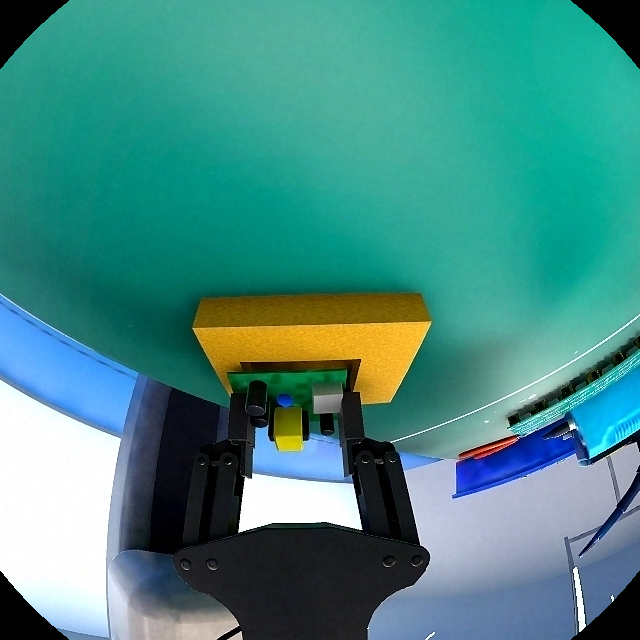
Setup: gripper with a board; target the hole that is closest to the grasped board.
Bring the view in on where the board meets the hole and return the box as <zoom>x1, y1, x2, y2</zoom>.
<zoom>140, 250, 410, 520</zoom>
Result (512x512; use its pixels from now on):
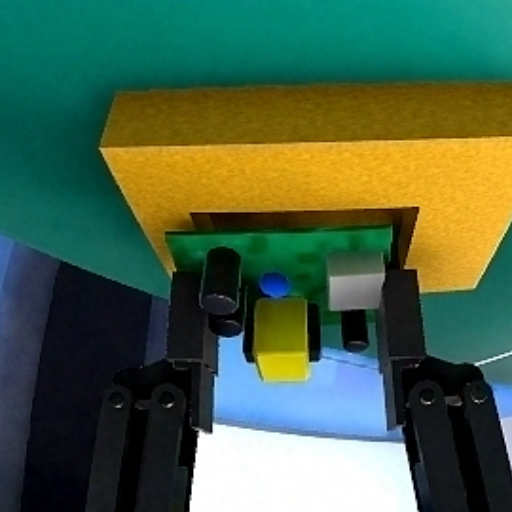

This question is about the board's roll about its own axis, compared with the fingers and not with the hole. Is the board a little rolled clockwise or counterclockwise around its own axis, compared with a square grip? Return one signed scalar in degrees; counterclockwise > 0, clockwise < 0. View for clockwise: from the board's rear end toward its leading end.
2

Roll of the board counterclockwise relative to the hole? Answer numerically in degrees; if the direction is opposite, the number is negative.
0

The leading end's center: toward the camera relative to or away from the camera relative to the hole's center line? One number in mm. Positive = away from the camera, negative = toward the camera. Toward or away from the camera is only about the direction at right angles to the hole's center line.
1

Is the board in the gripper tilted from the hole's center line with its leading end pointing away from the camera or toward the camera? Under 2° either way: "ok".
away

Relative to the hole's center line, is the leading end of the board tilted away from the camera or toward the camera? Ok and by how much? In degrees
away, 13°

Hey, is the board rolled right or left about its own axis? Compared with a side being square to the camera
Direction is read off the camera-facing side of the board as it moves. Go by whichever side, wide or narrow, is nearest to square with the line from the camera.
left

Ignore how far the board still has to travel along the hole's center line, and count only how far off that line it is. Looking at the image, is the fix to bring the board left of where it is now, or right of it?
The fix is to bring it right.

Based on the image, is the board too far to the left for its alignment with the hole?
Yes

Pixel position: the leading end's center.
(283, 280)

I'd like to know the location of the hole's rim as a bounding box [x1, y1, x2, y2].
[188, 206, 420, 284]

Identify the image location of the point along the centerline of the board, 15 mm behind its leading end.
(282, 335)

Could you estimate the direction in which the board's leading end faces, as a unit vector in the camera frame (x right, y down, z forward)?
[-0.06, -0.60, 0.80]

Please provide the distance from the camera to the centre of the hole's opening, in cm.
12.6 cm

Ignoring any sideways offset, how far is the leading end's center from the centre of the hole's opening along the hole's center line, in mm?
7 mm

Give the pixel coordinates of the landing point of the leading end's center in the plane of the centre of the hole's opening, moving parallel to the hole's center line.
(283, 254)

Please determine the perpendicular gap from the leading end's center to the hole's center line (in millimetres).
6 mm
